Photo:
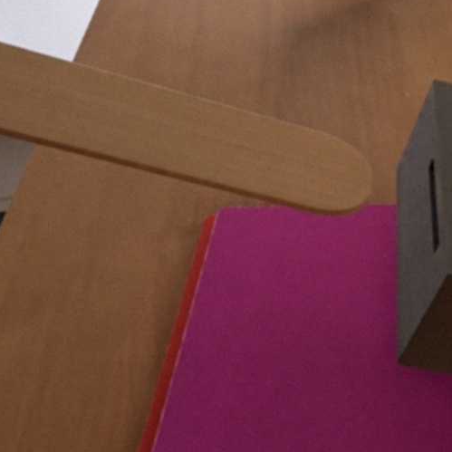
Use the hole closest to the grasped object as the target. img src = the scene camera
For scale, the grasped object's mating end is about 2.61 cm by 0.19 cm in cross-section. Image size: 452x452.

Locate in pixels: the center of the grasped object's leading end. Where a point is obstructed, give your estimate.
(373, 185)

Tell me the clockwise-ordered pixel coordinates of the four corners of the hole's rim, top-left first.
(433, 156), (439, 244), (433, 255), (428, 167)

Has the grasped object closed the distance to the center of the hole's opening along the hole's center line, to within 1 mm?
no

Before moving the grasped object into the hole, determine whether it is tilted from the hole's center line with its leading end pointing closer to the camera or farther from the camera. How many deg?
farther, 3°

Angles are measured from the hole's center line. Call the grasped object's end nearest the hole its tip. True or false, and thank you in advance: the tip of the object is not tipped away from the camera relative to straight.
False

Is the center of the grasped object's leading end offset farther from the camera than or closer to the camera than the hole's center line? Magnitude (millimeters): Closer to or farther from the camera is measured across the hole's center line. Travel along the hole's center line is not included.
farther, 3.3 mm

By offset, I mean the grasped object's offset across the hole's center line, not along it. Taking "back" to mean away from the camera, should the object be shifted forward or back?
forward

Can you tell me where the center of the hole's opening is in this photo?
(433, 202)

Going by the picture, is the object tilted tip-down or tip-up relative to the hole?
tip-down

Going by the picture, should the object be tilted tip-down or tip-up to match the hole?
tip-up

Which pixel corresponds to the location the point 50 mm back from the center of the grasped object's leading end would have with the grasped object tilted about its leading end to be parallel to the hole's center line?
(147, 136)

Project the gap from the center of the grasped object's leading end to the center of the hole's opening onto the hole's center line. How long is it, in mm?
13.9 mm

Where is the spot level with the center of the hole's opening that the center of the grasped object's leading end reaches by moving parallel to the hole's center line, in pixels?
(430, 198)

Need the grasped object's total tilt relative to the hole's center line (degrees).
4°
